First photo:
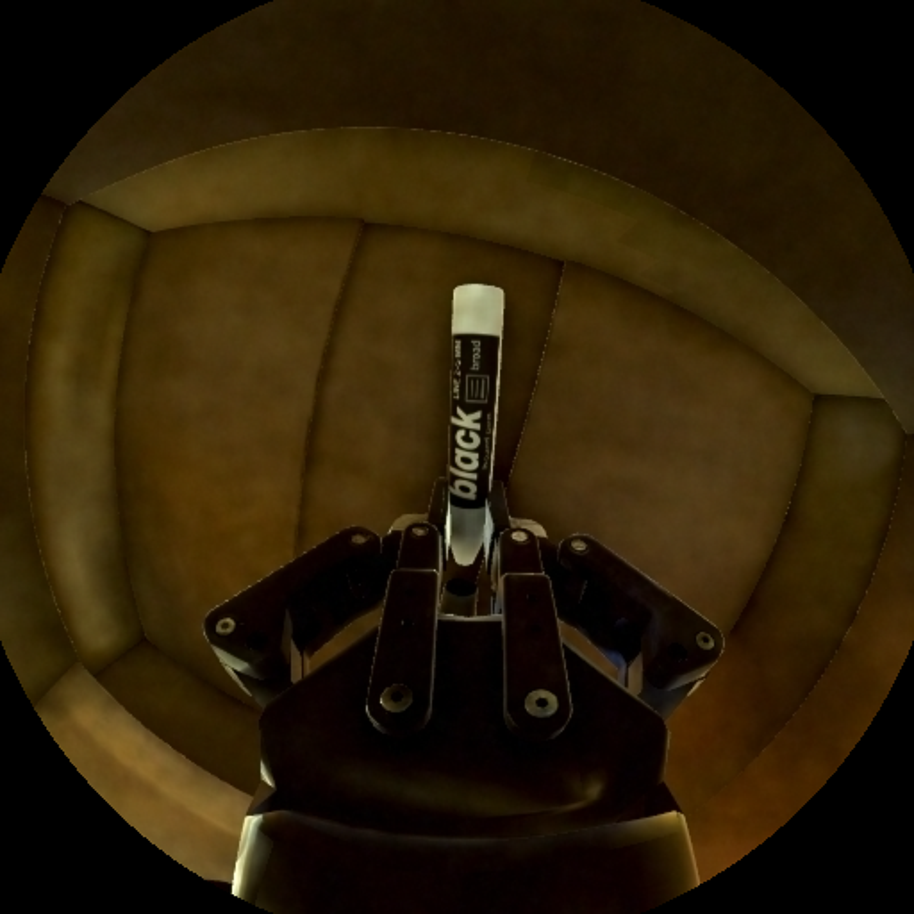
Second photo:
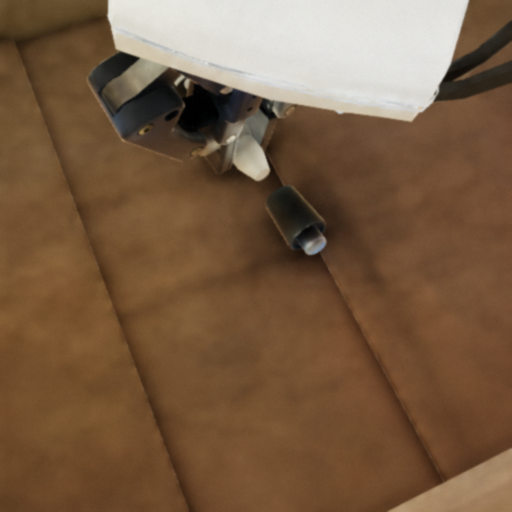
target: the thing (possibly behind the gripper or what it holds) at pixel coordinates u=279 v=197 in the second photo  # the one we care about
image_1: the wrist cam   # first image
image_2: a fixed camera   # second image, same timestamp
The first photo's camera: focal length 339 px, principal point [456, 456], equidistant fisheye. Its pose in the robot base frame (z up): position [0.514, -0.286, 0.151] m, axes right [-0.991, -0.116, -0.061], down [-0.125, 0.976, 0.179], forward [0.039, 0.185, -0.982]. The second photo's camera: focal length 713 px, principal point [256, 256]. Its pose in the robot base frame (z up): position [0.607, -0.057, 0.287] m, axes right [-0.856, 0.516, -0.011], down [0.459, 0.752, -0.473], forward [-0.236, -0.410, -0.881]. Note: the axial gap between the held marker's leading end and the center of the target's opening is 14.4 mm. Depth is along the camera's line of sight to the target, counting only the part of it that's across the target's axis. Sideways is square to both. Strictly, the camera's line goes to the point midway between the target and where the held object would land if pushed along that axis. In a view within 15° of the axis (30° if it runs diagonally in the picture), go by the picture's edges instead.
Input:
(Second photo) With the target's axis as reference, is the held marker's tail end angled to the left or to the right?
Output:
Left
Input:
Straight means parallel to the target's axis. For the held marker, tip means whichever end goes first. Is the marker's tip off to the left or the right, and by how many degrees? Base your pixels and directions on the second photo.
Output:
The right, 2°
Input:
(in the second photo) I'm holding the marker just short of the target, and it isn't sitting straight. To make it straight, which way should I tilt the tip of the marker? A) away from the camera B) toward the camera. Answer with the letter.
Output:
B
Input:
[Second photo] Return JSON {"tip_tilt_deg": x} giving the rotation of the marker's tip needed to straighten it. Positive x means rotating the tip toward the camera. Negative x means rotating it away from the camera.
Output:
{"tip_tilt_deg": 6}
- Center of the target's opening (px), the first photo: [460, 587]
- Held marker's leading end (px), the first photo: [464, 560]
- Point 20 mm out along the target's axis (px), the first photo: [466, 548]
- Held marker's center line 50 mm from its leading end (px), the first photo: [471, 448]
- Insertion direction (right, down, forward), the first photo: [-0.12, 0.98, 0.18]
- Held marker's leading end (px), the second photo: [262, 174]
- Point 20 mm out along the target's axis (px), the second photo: [256, 166]
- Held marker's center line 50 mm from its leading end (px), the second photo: [202, 99]
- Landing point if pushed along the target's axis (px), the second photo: [279, 197]
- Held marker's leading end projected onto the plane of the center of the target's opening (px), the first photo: [460, 587]
